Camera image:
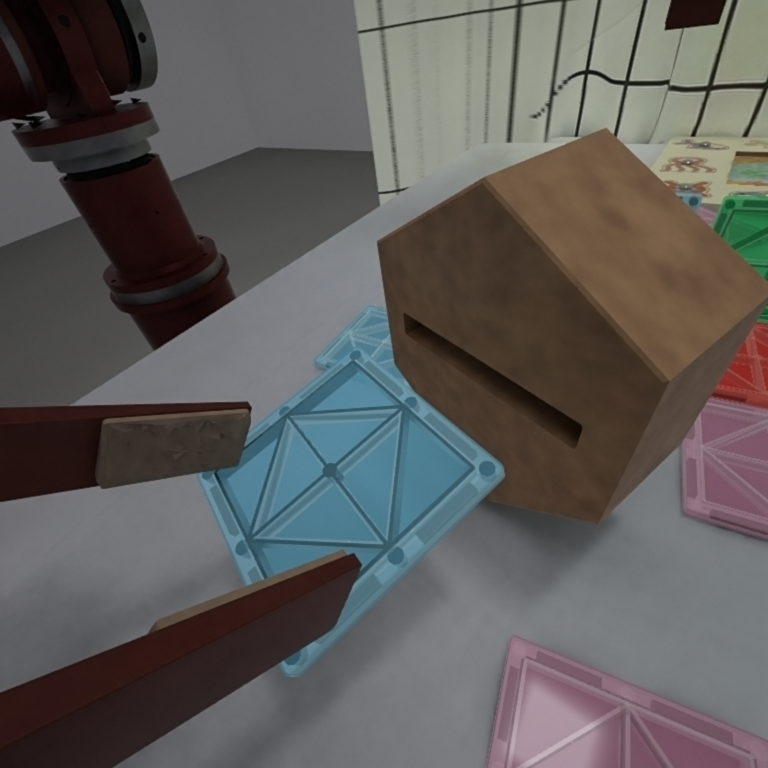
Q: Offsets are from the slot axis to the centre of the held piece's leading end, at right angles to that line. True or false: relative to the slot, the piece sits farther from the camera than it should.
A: True
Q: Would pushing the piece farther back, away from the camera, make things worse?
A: Yes
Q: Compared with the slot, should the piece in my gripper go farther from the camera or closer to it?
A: It should go closer to the camera.
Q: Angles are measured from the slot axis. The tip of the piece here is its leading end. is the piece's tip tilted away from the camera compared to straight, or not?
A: no
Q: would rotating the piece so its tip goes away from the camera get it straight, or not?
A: yes
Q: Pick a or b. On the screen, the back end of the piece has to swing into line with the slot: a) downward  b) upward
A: b
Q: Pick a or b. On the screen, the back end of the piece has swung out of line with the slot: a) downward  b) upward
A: a
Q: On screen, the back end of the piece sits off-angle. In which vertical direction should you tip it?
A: Up
